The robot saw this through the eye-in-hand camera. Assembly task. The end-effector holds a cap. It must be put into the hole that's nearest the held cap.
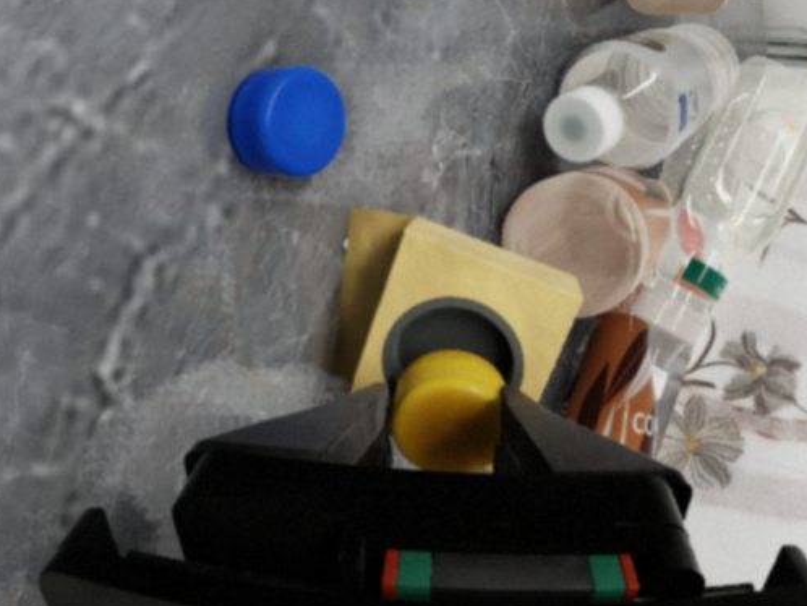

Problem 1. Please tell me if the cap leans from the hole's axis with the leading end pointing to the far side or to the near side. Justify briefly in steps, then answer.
Leading end at (451, 398)
10 mm back along its center line: (450, 419)
If it were straight, that would be at (447, 415)
The difference has a component of 3.5 px to the far side
At about 3.44 px/mm, that's 3.5 / 3.44 = 1.0 mm
Its back end leans asin(1.0 / 10) = 6° that way, so its leading end points to the near side
Answer: near side
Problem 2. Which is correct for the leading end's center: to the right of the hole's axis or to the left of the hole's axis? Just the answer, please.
right
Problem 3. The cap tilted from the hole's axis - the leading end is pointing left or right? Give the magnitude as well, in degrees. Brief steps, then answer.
Leading end at (451, 398)
10 mm back along its center line: (450, 419)
If it were straight, that would be at (447, 415)
The difference has a component of 3.9 px right
At about 3.91 px/mm, that's 3.9 / 3.91 = 1.0 mm
Its back end leans asin(1.0 / 10) = 6° that way, so its leading end points left
Answer: left, 6°
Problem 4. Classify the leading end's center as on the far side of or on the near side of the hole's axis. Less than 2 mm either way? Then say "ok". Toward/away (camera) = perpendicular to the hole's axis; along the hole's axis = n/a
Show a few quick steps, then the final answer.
Leading end at (451, 398), hole at (452, 365)
Gap along the axis ≈ 3.1 mm
Pushed straight in, it lands at (452, 394)
Its miss has a component of 27.7 px to the far side
Scale that way ≈ 3.34 px/mm
Offset = 27.7 / 3.34 = 8.3 mm
Answer: far side
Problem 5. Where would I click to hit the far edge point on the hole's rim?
(439, 418)
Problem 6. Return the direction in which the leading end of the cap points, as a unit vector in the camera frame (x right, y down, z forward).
[-0.03, -0.32, 0.95]
